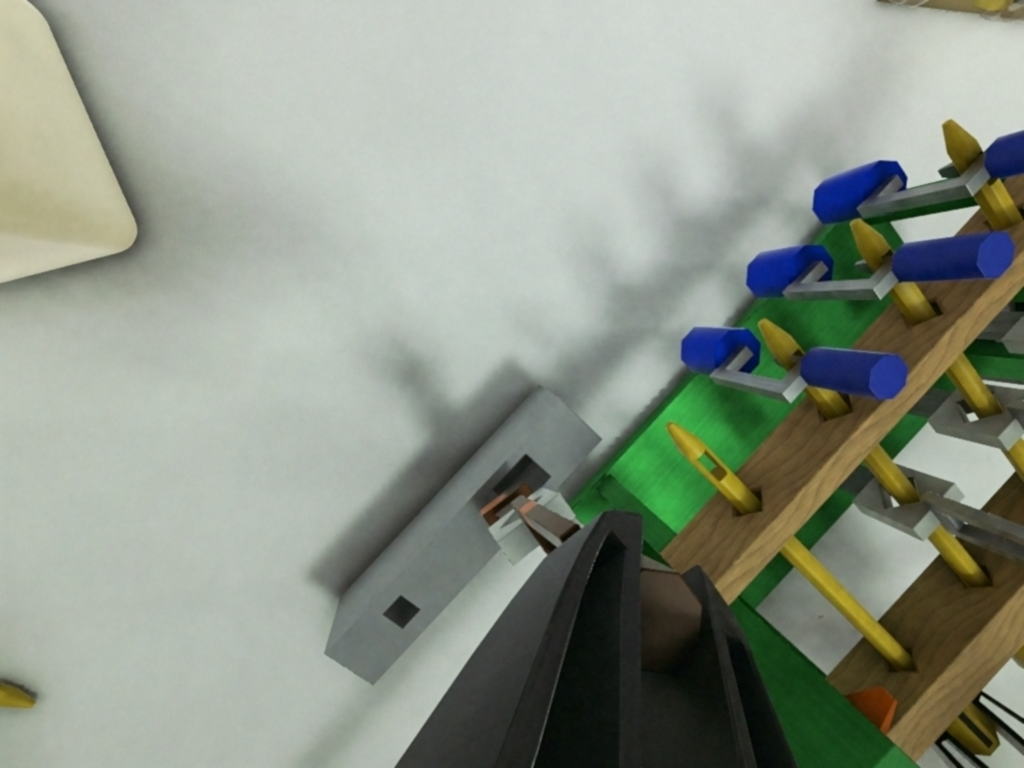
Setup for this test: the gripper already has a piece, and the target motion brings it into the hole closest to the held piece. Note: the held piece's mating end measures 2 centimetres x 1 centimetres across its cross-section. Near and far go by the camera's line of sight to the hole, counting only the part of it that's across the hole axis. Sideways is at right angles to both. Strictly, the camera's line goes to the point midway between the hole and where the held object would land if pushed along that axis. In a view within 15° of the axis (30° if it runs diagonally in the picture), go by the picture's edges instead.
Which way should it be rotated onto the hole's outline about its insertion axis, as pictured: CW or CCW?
CCW
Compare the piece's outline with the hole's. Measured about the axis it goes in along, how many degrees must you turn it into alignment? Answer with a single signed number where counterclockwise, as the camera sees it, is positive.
+13 degrees
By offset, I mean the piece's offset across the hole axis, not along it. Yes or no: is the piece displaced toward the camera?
No
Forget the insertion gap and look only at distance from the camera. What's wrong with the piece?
Too far from the camera.
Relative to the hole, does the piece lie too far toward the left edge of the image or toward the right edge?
It lies too far toward the left edge.
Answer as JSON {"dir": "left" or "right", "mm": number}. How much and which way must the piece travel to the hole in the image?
{"dir": "right", "mm": 7}
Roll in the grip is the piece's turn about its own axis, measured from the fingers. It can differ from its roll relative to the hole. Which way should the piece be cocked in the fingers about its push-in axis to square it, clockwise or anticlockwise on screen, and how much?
anticlockwise, 13°
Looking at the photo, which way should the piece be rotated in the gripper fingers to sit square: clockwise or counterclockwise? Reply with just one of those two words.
counterclockwise
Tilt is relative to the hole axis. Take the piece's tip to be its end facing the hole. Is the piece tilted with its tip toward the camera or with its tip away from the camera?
It's tilted 17° with its tip away from the camera.
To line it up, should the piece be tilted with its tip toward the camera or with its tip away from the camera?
Tilt it 17° with its tip toward the camera.
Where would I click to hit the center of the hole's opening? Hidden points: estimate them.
(517, 487)
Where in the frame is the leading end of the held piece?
(506, 505)
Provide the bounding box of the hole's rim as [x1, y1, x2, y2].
[483, 453, 551, 521]
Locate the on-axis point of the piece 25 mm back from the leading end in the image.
(516, 513)
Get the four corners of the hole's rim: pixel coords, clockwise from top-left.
(525, 453), (551, 476), (510, 521), (483, 498)
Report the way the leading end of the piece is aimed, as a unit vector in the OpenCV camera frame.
[-0.15, 0.15, 0.98]
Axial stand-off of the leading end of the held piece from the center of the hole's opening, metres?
0.007 m
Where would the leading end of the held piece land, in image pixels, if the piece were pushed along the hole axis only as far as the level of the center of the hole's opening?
(503, 498)
